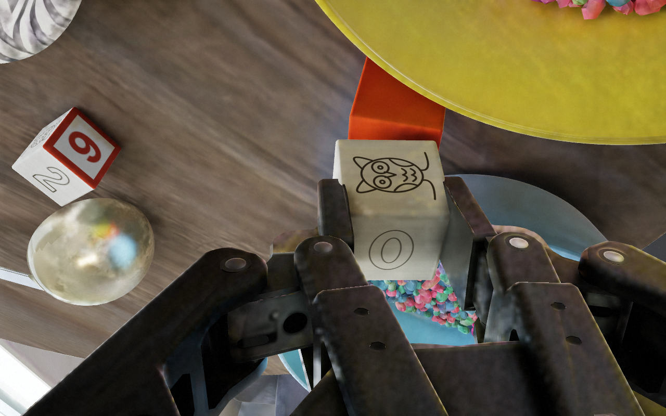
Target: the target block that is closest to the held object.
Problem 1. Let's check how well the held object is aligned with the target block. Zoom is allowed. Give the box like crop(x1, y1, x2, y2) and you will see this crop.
crop(290, 70, 480, 260)
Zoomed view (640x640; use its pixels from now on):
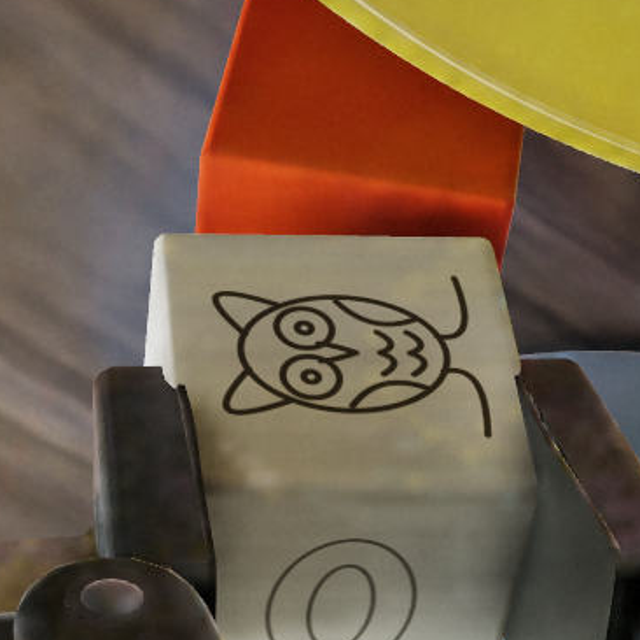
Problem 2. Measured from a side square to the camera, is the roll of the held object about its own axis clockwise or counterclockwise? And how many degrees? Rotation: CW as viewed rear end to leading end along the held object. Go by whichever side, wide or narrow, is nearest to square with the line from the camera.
12° clockwise
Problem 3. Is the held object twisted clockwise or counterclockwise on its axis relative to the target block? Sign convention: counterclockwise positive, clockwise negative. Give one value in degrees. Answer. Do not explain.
-1
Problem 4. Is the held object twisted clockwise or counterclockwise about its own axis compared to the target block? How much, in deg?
1° clockwise
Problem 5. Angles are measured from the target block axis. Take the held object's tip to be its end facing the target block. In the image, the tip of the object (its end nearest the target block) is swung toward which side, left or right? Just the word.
left
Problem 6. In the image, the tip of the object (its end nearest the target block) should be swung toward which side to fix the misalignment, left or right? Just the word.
right
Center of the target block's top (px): [339, 297]
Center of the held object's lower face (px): [304, 351]
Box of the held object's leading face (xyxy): [135, 228, 493, 460]
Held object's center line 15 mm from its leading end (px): [321, 474]
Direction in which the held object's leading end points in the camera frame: [-0.05, -0.75, 0.66]
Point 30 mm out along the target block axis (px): [293, 533]
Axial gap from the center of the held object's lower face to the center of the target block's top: 8.0 mm
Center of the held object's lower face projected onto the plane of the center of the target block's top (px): [316, 293]
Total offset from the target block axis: 2.2 mm
